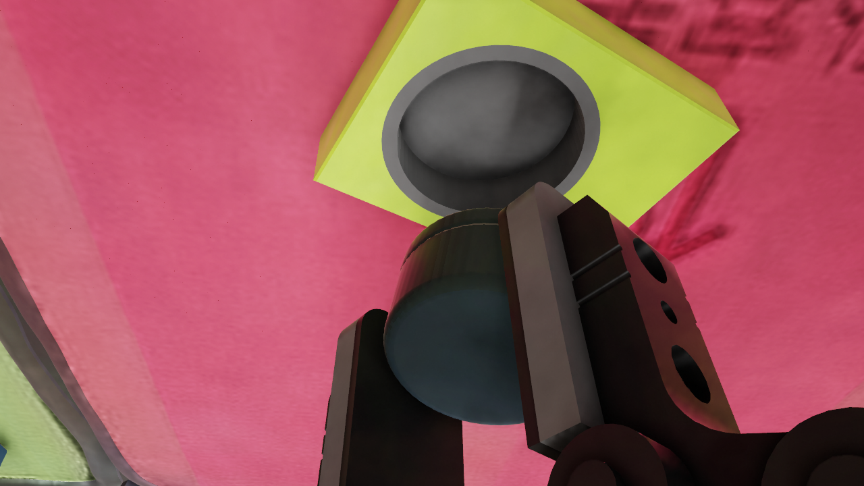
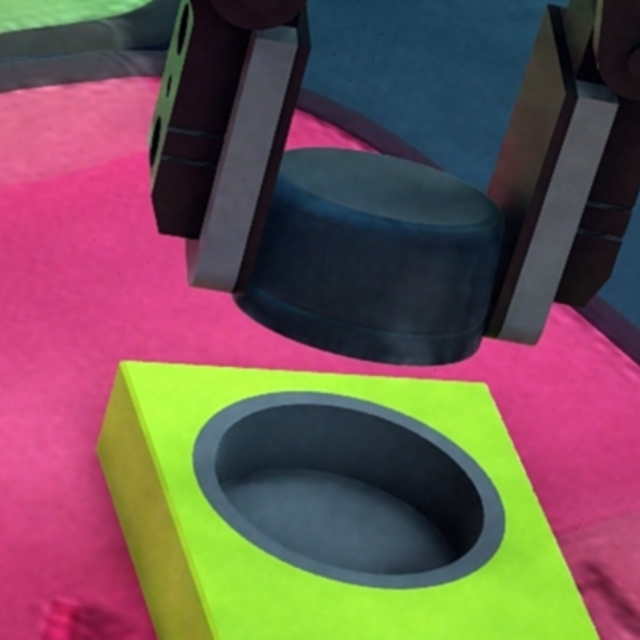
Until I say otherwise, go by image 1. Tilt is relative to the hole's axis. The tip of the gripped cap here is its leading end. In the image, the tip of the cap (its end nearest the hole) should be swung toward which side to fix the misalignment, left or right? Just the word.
left
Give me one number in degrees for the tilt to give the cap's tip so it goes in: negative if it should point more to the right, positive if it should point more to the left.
+9°
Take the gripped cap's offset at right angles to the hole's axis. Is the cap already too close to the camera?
No
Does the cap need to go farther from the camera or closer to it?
Closer to the camera, by 7.7 mm.
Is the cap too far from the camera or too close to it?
Too far from the camera, by 7.7 mm.
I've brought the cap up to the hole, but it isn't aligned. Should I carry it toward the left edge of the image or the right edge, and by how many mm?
The right edge, 2.6 mm
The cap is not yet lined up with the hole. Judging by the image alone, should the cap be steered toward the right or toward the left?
Toward the right
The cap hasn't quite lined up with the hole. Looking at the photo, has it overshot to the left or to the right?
It has overshot to the left.
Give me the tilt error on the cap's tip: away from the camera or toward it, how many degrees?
Away from the camera, 12°
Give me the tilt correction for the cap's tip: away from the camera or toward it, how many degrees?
Toward the camera, 12°
